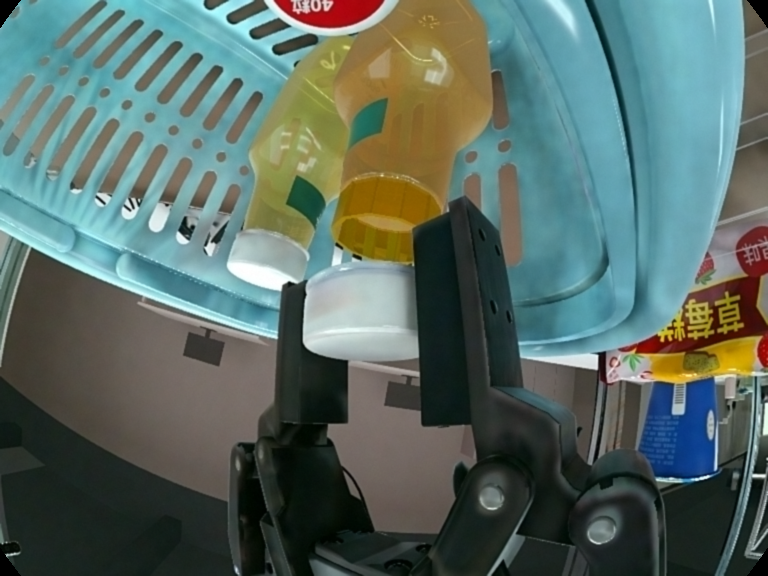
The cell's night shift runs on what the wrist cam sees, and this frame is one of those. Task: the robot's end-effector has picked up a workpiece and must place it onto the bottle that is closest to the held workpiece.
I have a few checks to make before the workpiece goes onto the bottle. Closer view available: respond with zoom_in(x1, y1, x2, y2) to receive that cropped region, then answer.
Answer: zoom_in(250, 190, 500, 440)
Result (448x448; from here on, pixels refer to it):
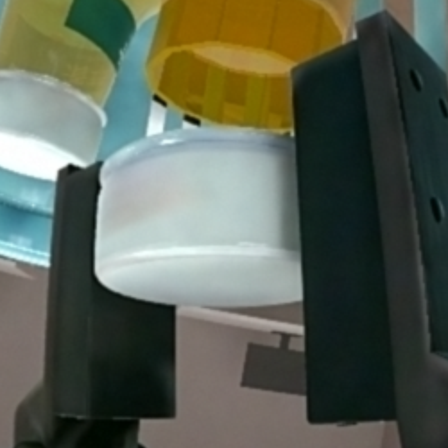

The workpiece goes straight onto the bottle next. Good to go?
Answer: Not yet. Tilt the workpiece's back end 10° to the left and 6° further from the camera, pivoting on its leading end. Then guide it straight on.
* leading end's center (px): (222,182)
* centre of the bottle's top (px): (238,93)
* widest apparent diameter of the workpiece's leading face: 243 px
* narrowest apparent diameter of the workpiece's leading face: 97 px
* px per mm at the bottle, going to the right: 5.8
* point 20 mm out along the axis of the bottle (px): (216,205)
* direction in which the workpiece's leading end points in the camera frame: [-0.01, -0.92, 0.40]
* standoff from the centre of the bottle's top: 16.3 mm
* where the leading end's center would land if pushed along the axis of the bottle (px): (239,92)
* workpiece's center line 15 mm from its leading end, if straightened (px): (204,273)
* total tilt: 12°
